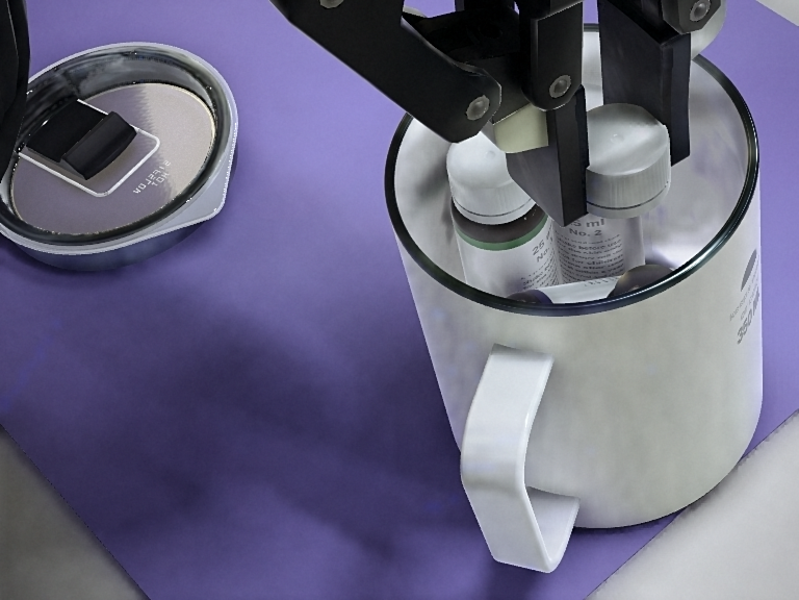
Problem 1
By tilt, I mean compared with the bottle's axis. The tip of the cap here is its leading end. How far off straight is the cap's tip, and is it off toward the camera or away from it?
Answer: 3°, toward the camera
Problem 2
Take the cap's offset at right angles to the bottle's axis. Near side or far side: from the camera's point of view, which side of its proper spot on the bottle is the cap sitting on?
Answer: Far side
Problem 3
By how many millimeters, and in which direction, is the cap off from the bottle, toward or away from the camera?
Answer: 5.9 mm away from the camera
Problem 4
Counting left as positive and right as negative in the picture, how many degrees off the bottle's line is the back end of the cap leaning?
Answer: -3°
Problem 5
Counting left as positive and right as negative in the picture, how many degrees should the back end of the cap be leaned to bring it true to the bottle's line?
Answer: 3°
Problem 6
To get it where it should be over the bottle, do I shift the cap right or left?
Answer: right
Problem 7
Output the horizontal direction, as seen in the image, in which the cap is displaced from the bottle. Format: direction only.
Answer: left
